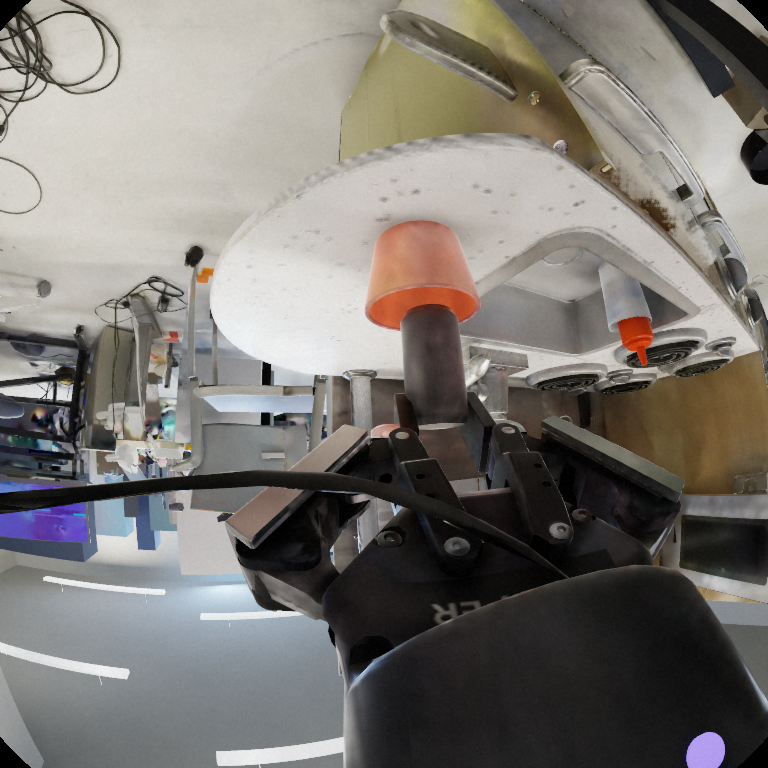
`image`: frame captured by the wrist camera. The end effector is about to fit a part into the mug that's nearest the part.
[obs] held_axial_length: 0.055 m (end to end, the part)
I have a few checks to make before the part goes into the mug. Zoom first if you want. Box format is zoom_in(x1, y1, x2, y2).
zoom_in(280, 230, 520, 470)
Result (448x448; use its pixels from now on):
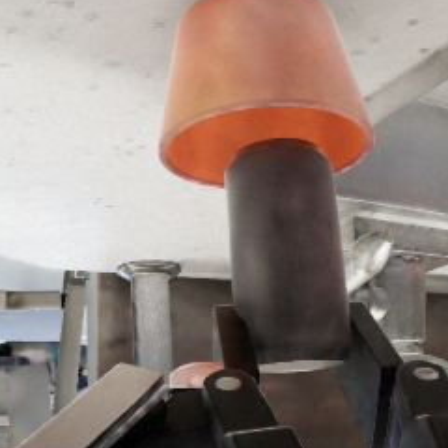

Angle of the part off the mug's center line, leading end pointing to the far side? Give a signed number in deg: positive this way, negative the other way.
+2

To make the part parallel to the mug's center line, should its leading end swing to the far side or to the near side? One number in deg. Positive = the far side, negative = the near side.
-2
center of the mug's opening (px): (267, 153)
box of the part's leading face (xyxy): [230, 136, 324, 176]
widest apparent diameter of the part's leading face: 95 px
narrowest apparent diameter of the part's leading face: 39 px
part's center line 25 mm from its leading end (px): (286, 248)
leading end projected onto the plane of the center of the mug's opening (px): (276, 152)
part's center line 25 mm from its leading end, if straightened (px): (284, 249)
